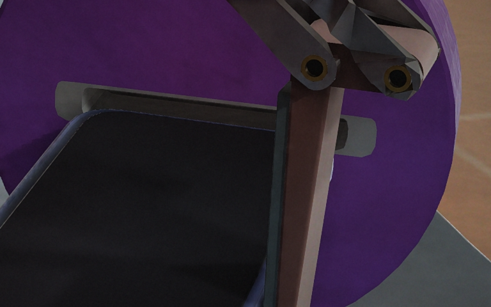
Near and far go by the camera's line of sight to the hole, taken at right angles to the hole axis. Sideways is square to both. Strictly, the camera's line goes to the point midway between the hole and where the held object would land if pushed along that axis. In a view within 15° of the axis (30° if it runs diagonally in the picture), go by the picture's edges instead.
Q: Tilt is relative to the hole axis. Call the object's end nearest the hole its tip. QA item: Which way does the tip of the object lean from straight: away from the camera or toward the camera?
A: The tip leans 9° toward the camera.

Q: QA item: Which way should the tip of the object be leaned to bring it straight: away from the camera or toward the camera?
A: The tip should be leaned 9° away from the camera.

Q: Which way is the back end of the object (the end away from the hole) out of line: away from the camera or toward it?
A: Away from the camera

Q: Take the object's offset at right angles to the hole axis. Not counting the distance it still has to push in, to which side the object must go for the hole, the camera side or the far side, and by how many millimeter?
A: To the camera side, 2.0 mm.

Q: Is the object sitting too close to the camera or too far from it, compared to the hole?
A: Too far
